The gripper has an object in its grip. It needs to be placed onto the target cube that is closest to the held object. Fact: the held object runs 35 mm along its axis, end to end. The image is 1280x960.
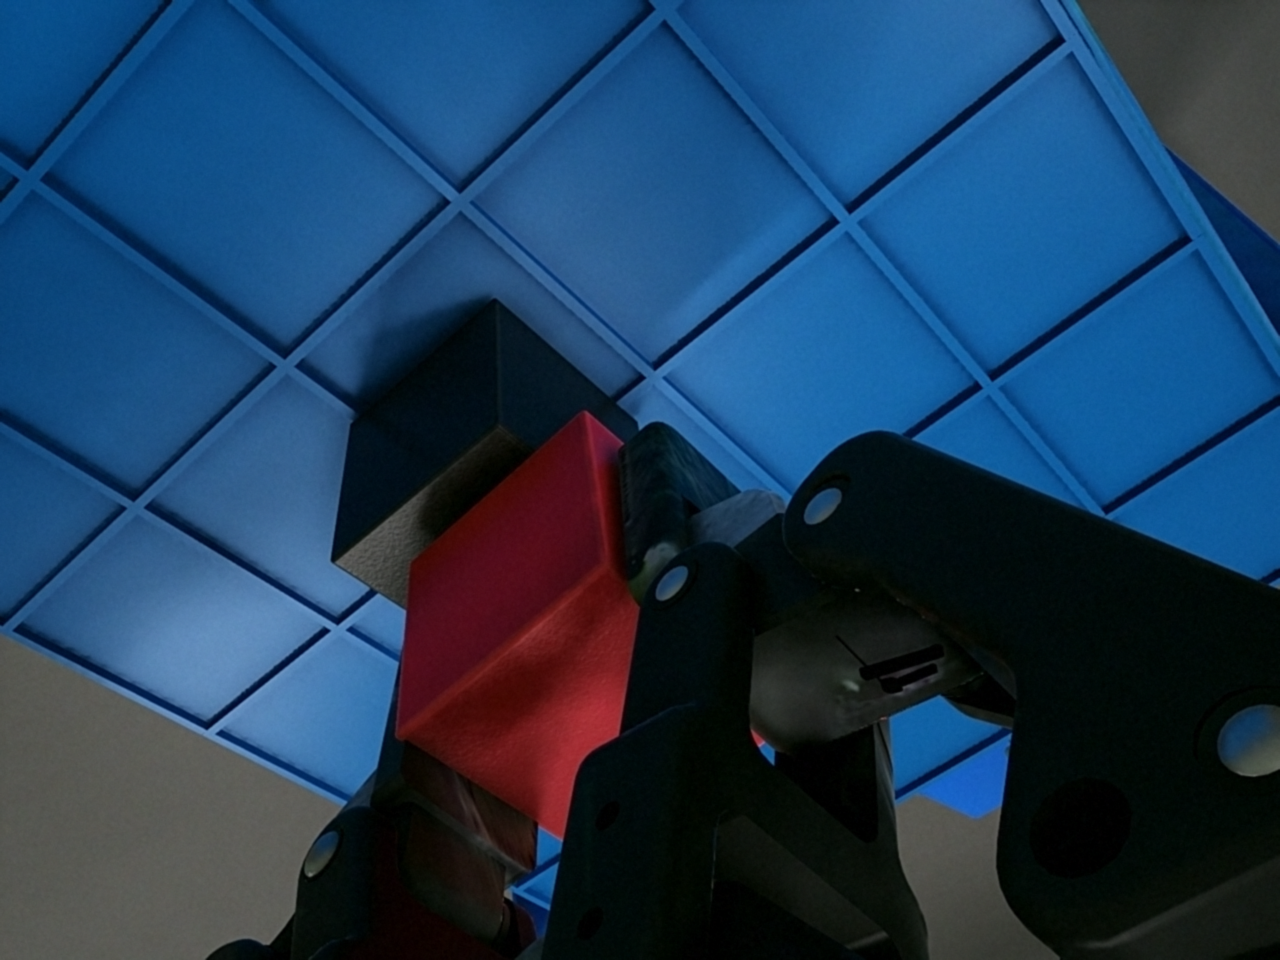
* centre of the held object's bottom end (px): (581, 556)
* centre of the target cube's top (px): (499, 559)
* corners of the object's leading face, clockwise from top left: (408, 562), (583, 407), (748, 550), (579, 684)
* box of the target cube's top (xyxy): [326, 421, 665, 674]
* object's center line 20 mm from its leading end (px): (592, 646)
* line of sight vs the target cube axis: 41.9°
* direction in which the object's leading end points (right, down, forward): [-0.11, -0.54, 0.84]
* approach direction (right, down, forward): [-0.11, -0.62, 0.78]
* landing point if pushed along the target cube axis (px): (579, 539)
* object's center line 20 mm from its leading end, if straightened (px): (591, 657)

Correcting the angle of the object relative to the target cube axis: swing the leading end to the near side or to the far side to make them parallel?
near side

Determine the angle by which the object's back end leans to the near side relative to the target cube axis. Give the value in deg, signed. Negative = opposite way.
5.7

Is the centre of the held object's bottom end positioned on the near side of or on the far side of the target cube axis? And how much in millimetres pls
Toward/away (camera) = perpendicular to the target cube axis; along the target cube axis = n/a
near side, 2.8 mm

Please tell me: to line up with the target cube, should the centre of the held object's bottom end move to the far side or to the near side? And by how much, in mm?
far side, 2.8 mm

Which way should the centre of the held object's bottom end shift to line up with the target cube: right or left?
left

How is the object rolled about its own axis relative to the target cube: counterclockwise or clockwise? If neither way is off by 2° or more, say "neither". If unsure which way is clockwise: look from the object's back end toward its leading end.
neither

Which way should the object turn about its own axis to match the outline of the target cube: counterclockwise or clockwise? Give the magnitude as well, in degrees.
clockwise, 0.8°
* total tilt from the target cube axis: 5.7°
